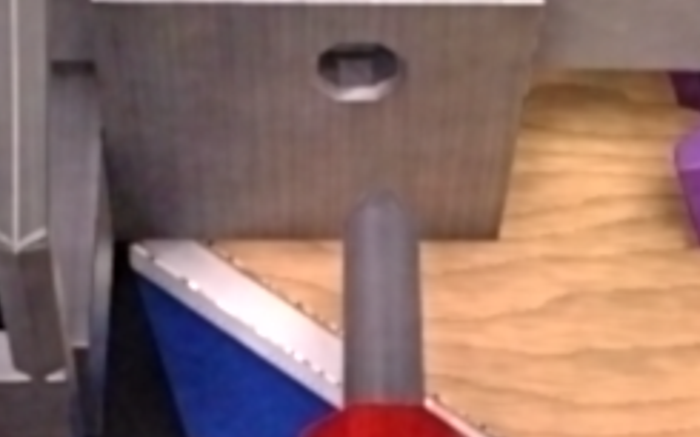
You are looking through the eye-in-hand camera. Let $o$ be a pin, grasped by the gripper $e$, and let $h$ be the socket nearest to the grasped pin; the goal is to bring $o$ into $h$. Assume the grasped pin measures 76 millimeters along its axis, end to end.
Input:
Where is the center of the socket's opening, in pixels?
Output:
[358, 71]
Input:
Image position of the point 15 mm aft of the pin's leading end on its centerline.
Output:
[381, 306]
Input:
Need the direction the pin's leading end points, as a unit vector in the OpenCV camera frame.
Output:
[0.02, -0.62, 0.78]
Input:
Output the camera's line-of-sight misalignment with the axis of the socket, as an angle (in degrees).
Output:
54.4
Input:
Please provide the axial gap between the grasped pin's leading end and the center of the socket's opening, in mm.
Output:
17.4
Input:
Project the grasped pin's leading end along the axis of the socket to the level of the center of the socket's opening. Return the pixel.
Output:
[375, 69]
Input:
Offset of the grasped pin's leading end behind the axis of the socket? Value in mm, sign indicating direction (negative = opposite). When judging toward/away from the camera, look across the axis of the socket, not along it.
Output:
-0.1
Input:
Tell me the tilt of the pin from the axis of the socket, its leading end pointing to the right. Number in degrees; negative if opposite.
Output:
0.8
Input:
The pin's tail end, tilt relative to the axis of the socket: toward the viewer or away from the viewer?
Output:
Toward
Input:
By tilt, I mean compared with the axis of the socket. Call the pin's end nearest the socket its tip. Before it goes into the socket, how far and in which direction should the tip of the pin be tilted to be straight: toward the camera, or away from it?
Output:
11.9° toward the camera
